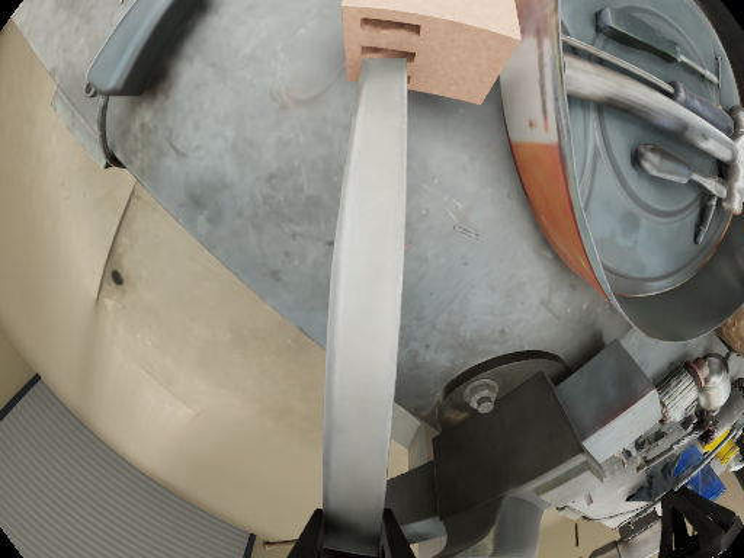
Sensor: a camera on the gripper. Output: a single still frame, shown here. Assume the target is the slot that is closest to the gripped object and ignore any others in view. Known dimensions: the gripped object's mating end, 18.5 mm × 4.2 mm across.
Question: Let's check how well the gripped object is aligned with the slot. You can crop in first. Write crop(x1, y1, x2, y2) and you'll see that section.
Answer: crop(270, 0, 480, 210)
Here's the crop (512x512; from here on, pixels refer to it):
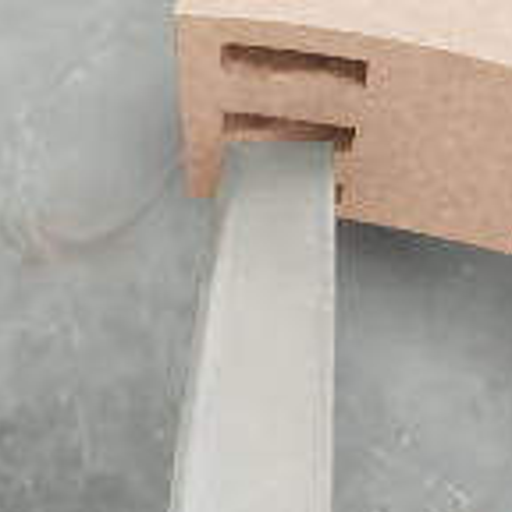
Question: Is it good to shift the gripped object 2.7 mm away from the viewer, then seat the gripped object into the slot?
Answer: Not yet. Swing the gripped object's back end 4 degrees to the left, pivoting on its leading end. Twist it 9 degrees clockwise, as seen from its back end. Then make that move, and push it straight in.
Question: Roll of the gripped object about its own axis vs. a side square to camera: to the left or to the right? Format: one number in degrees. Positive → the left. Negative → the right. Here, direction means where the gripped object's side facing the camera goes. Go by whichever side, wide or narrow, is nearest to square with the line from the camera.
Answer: 10
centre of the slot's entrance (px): (287, 131)
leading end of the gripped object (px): (280, 149)
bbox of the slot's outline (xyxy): [221, 110, 356, 154]
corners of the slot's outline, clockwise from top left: (221, 110), (356, 128), (350, 154), (222, 137)
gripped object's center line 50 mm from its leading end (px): (256, 436)
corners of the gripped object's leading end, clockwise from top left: (224, 143), (334, 141), (335, 156), (229, 158)
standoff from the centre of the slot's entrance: 6.8 mm
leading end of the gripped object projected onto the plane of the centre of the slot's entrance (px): (286, 120)
